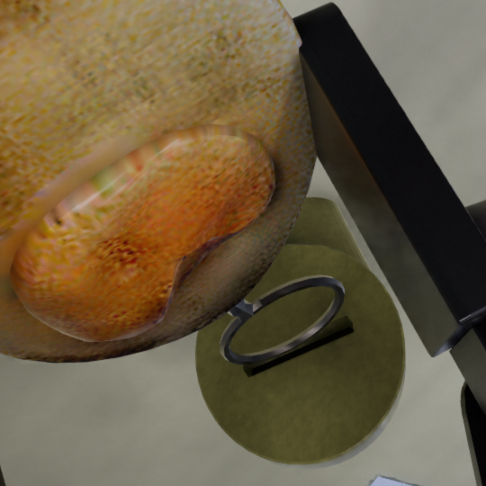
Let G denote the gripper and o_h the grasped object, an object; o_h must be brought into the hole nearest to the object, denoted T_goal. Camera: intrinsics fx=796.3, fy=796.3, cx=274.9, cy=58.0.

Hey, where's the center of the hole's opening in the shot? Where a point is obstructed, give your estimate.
(298, 346)
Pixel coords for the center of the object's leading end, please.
(296, 343)
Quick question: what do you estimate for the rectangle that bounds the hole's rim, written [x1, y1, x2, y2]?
[240, 314, 356, 378]
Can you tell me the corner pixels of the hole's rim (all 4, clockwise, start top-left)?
(240, 361), (348, 314), (356, 330), (246, 378)
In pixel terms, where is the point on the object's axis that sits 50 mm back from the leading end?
(234, 234)
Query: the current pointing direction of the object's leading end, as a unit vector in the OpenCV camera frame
[0.21, 0.60, 0.77]
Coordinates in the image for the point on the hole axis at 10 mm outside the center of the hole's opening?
(292, 337)
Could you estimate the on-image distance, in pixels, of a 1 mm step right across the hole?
4.2
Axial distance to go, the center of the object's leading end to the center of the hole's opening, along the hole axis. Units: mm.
Hard to tell when looking along the axis: roughly 16 to 37 mm. A side view would help.
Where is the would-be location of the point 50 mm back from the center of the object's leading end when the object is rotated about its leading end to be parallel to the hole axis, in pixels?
(254, 275)
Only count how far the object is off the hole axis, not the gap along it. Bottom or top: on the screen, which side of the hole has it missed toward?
bottom
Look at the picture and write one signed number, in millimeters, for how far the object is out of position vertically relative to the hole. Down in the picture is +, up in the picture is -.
+5.8 mm
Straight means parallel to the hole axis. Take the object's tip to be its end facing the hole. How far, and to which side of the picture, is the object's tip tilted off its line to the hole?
4° to the right
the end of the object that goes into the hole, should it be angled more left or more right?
left
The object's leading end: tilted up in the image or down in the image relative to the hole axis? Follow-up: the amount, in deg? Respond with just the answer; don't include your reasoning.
down, 7 deg
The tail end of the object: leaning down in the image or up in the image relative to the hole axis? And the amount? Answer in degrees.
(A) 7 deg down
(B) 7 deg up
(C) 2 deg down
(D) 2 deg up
B
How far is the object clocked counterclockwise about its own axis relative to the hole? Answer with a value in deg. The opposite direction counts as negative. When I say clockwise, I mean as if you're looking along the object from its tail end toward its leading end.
6
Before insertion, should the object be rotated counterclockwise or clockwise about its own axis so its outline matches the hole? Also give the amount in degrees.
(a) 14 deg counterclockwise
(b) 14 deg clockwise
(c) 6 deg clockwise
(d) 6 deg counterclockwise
c
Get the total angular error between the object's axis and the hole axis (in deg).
8 deg
